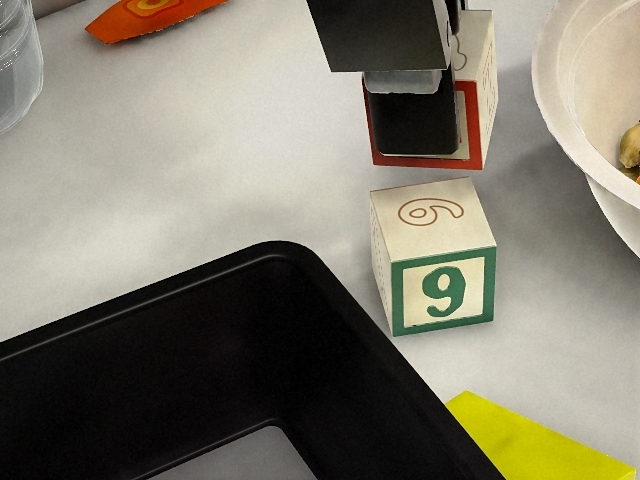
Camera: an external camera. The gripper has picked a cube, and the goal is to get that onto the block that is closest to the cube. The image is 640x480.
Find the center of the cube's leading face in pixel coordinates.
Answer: (436, 131)

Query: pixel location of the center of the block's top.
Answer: (431, 217)

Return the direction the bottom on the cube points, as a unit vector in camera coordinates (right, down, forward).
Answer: [0.13, 0.72, 0.68]

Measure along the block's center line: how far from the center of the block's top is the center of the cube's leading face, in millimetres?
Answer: 24.7 mm

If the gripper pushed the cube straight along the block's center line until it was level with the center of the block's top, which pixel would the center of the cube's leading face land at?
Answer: (436, 200)

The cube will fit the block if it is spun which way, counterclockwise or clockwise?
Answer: counterclockwise

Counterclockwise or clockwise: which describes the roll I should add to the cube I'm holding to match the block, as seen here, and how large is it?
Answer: Counterclockwise, 22°.

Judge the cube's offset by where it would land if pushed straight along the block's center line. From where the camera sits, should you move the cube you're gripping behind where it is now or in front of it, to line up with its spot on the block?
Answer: In front

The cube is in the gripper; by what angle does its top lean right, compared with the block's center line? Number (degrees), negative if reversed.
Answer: -5

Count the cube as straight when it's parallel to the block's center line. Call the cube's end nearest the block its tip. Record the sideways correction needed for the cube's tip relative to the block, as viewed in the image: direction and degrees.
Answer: Left, 5°

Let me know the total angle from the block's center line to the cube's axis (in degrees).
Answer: 5
